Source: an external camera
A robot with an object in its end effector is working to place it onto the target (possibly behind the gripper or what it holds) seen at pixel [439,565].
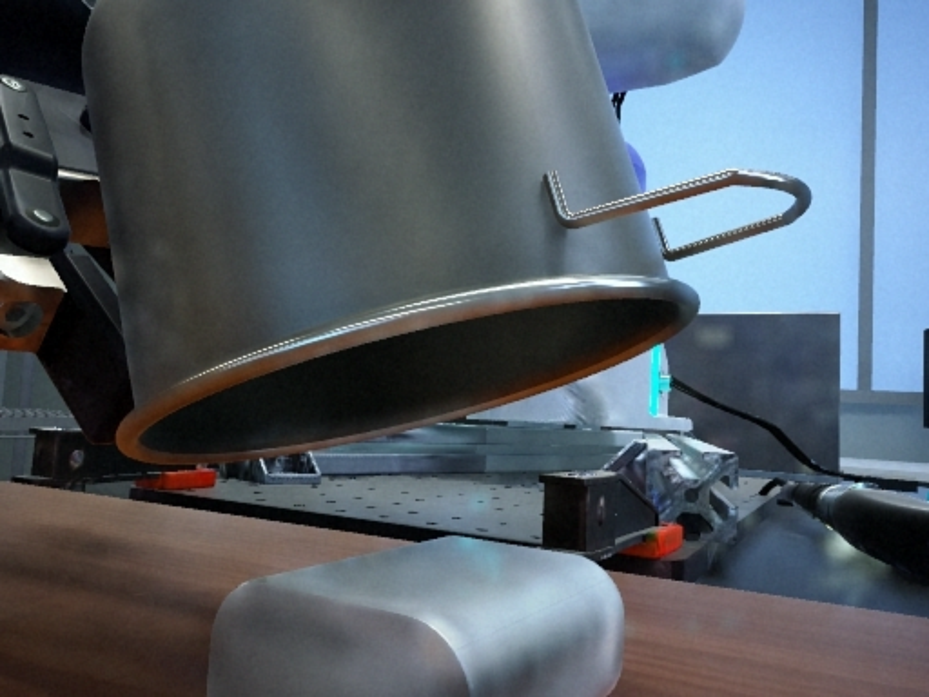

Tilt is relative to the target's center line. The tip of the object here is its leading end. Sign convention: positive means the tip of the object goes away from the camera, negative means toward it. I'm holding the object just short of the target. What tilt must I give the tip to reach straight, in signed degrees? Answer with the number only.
8.5

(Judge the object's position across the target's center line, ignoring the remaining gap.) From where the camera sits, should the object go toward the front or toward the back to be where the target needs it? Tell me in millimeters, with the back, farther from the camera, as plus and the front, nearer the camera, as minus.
-23.6 mm

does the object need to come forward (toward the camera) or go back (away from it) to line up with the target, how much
forward, 23.6 mm

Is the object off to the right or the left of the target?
It's off to the left.

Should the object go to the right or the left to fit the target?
It should go to the right.

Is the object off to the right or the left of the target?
It's off to the left.

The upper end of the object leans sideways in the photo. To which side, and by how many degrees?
Left, 16.9°
